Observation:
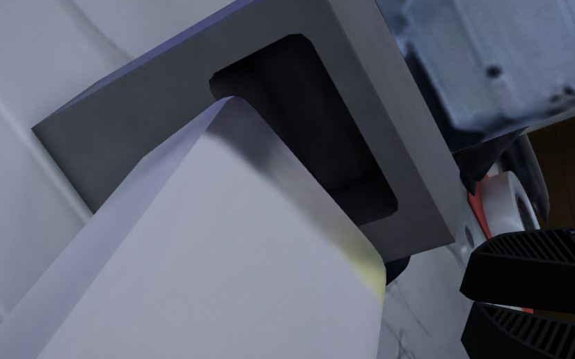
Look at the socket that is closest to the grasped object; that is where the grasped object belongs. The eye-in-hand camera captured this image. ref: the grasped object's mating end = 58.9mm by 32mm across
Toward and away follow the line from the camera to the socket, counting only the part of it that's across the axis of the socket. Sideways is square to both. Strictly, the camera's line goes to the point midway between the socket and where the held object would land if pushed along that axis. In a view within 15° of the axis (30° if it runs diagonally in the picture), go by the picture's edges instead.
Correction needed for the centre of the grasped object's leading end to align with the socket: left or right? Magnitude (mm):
right, 0.3 mm
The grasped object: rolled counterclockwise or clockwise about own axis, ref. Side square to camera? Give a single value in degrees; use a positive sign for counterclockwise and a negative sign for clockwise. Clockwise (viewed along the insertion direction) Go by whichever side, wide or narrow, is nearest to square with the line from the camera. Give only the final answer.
-30
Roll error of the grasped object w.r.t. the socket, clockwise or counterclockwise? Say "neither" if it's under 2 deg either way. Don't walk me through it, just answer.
counterclockwise
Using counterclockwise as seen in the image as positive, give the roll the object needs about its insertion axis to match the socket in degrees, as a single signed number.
-10
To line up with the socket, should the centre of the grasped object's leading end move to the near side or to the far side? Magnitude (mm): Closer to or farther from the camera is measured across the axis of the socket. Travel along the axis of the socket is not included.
near side, 0.4 mm
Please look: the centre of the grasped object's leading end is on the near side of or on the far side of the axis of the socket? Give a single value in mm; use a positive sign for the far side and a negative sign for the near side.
0.4
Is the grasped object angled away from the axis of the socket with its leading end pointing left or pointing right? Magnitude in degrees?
left, 3 deg
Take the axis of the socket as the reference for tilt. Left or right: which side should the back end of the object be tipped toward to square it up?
Left
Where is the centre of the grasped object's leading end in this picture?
(270, 205)
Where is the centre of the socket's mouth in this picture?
(303, 145)
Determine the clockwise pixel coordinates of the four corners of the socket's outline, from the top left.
(203, 78), (302, 26), (403, 211), (304, 244)
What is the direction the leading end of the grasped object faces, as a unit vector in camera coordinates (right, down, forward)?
[0.25, -0.50, 0.83]
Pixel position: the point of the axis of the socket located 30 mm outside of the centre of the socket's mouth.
(276, 198)
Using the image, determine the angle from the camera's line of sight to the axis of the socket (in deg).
29 deg
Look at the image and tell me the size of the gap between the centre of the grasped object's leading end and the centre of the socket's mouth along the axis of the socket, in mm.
33.4 mm
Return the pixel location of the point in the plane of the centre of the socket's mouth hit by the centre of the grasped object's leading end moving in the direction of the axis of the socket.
(302, 146)
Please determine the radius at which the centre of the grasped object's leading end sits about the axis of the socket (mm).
0.4 mm
